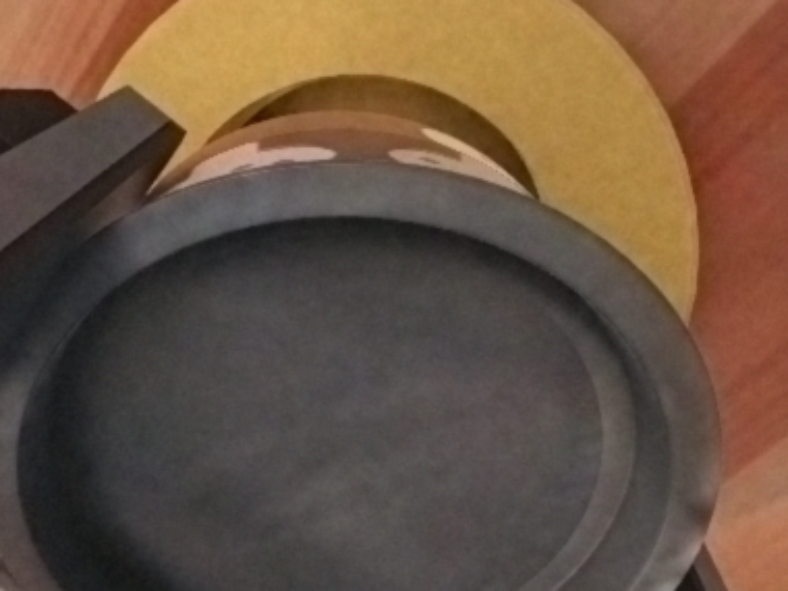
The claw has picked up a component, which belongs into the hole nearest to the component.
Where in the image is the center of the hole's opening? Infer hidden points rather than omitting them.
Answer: [350, 283]
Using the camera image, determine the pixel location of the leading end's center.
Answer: [332, 344]
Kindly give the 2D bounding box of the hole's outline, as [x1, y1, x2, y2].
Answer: [162, 74, 563, 460]
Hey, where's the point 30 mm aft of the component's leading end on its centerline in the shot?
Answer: [337, 512]
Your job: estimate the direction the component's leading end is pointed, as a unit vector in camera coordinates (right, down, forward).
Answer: [0.05, -0.45, 0.89]
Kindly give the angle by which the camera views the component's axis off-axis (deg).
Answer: 31°
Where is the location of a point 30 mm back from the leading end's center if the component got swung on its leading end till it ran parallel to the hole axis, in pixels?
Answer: [285, 466]
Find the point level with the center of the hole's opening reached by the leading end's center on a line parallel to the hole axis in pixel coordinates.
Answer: [354, 288]
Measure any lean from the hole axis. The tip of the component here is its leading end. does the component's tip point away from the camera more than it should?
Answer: no
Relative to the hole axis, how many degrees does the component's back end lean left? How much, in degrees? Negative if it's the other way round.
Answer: -12
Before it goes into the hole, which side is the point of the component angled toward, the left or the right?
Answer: It's angled toward the left.
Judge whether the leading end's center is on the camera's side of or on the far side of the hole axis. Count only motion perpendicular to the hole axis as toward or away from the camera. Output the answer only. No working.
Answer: Far side
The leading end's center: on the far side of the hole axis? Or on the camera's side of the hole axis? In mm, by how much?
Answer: Far side, 0.6 mm
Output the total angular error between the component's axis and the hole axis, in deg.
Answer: 13°
